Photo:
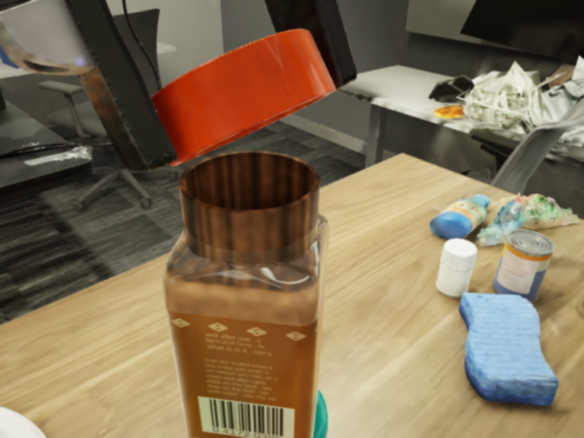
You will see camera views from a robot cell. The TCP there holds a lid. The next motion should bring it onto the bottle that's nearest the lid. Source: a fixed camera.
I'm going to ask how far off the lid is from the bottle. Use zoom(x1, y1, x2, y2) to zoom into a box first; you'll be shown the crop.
zoom(140, 10, 400, 270)
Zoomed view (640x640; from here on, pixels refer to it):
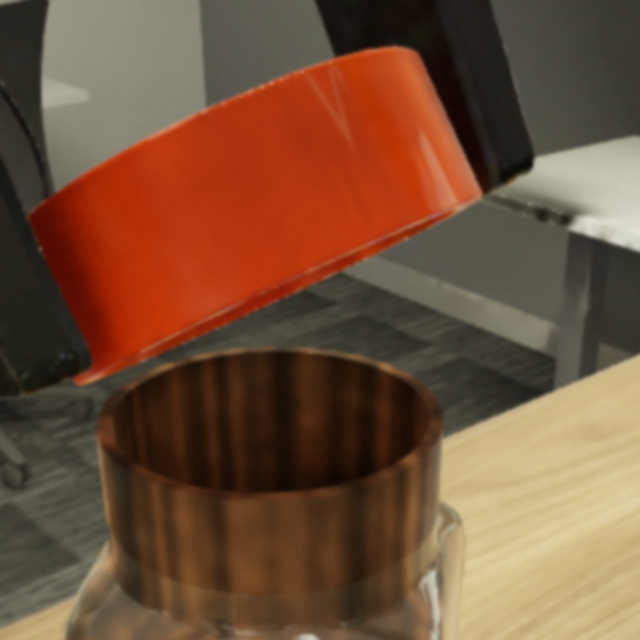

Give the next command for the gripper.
Swing the lid's tail end 23 degrees right and 23 degrees to the near side, pivoting on its leading end. Move the lid 1.5 mm left and 2.0 mm to the far side. Then slide it straight on.
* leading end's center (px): [280, 293]
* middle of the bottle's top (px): [270, 414]
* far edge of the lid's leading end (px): [306, 287]
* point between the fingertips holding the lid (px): [274, 306]
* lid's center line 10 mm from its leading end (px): [236, 200]
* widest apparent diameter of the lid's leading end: 447 px
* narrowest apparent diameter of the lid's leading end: 14 px
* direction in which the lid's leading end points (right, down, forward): [0.42, 0.89, 0.17]
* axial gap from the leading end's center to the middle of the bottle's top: 14.6 mm
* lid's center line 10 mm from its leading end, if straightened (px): [276, 194]
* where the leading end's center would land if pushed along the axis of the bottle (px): [284, 422]
